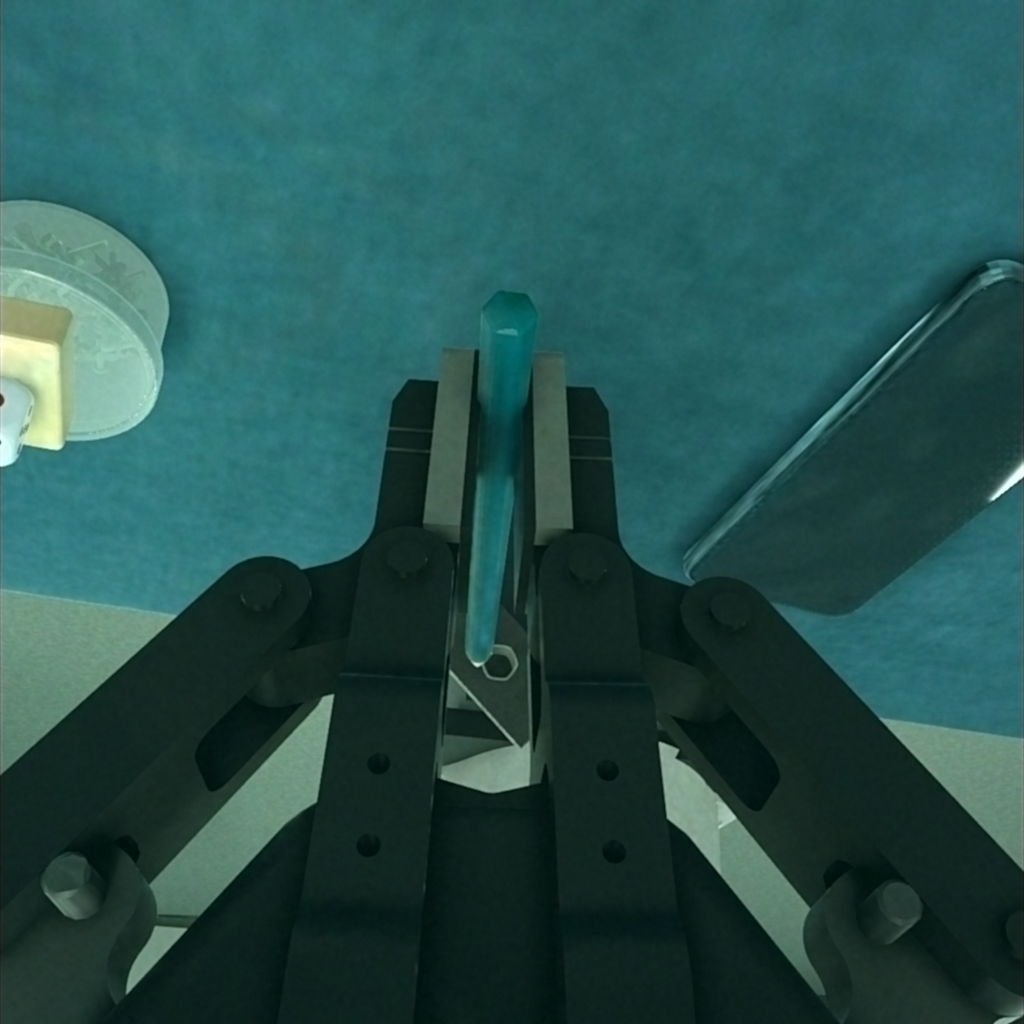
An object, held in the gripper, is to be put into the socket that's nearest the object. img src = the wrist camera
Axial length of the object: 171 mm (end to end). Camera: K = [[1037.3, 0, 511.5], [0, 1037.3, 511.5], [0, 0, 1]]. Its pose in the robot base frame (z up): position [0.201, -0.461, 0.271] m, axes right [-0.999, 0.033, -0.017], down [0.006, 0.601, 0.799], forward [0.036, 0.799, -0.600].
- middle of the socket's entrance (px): x=499, y=662
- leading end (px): x=477, y=666
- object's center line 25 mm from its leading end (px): x=479, y=640
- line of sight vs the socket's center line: 4°
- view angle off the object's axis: 16°
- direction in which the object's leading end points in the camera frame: [-0.06, 0.41, 0.91]
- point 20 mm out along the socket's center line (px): x=500, y=656
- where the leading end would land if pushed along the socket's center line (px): x=477, y=666
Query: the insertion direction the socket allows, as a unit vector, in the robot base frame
[0.07, 0.91, -0.41]
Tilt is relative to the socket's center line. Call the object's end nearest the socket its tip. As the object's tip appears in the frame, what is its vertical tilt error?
Tip tilted down
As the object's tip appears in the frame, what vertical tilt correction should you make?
Tip tilted up
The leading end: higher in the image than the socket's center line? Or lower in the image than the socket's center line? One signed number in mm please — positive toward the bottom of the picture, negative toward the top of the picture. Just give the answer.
+1.3
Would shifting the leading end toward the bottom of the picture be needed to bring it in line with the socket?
no
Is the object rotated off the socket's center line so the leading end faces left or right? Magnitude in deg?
1° left
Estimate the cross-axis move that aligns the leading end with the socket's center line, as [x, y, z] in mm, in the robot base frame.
[-6.2, -0.1, -1.4]
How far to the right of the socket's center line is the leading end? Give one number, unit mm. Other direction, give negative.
-6.2
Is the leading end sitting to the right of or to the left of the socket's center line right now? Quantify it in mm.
6.2 mm left
